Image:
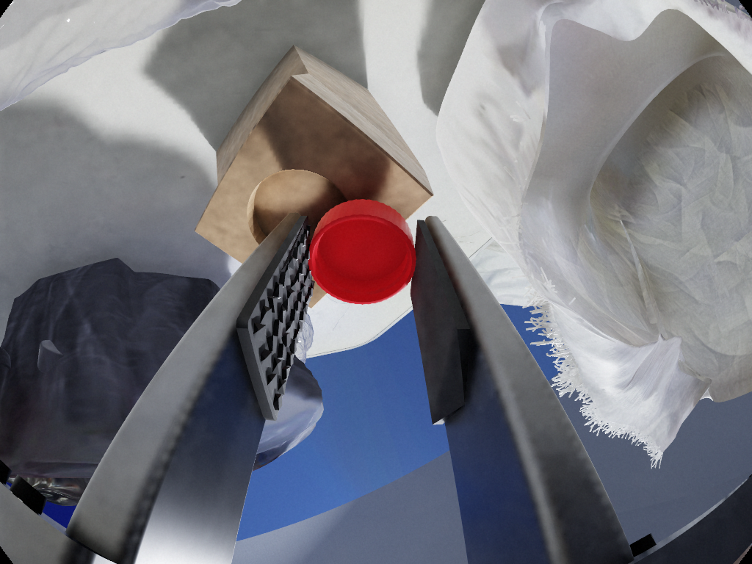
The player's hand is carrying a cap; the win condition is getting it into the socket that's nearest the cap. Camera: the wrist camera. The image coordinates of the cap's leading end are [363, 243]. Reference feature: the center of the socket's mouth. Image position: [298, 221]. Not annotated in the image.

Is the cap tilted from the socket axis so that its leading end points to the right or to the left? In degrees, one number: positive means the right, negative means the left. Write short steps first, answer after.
Leading end at [363, 243]
10 mm back along its center line: [361, 261]
If it were straight, that would be at [361, 261]
The difference has a component of 0.4 px to the right
At about 3.53 px/mm, that's 0.4 / 3.53 = 0.1 mm
Its rear end leans asin(0.1 / 10) = 1° that way, so its leading end points to the left
Final answer: -1
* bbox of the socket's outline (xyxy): [247, 169, 352, 266]
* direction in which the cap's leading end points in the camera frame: [0.00, -0.61, 0.79]
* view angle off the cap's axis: 31°
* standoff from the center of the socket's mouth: 6.9 mm
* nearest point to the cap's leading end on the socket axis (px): [293, 231]
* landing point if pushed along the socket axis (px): [364, 232]
